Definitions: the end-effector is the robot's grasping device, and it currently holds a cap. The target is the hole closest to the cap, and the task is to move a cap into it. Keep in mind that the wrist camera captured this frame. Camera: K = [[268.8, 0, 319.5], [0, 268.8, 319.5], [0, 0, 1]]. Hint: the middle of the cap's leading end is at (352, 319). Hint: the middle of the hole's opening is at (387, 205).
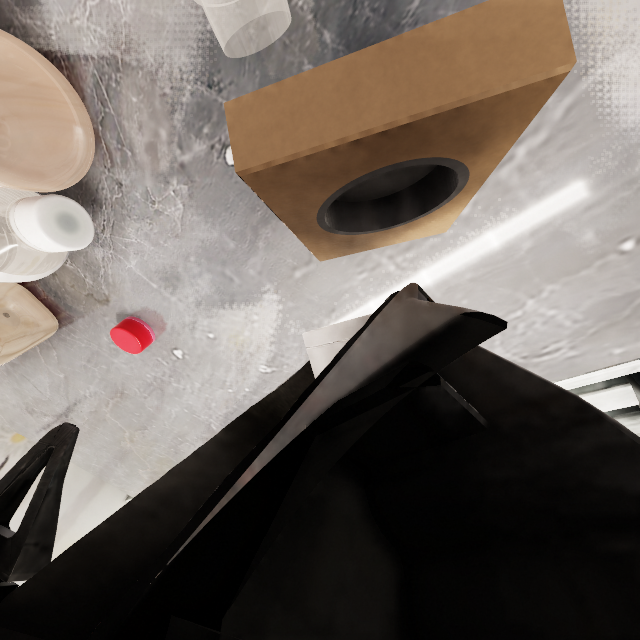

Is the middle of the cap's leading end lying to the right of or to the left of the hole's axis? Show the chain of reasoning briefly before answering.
Leading end at (352, 319), hole at (387, 205)
Gap along the axis ≈ 27.5 mm
Pushed straight in, it lands at (335, 230)
Its miss has a component of 55.4 px to the left
Scale that way ≈ 3.63 px/mm
Offset = 55.4 / 3.63 = 15.3 mm
Answer: left
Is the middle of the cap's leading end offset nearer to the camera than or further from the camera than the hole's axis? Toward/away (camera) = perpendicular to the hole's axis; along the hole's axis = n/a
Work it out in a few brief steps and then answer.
Leading end at (352, 319), hole at (387, 205)
Gap along the axis ≈ 27.5 mm
Pushed straight in, it lands at (335, 230)
Its miss has a component of 10.3 px further from the camera
Scale that way ≈ 1.34 px/mm
Offset = 10.3 / 1.34 = 7.7 mm
Answer: further
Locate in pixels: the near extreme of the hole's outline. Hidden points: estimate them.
(390, 170)
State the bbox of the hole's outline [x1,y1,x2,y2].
[324, 164, 458, 232]
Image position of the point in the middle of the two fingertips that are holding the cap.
(371, 345)
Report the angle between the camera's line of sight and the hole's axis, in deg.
68°
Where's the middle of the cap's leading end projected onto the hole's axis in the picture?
(407, 308)
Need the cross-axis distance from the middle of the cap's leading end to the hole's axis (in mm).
17.1 mm
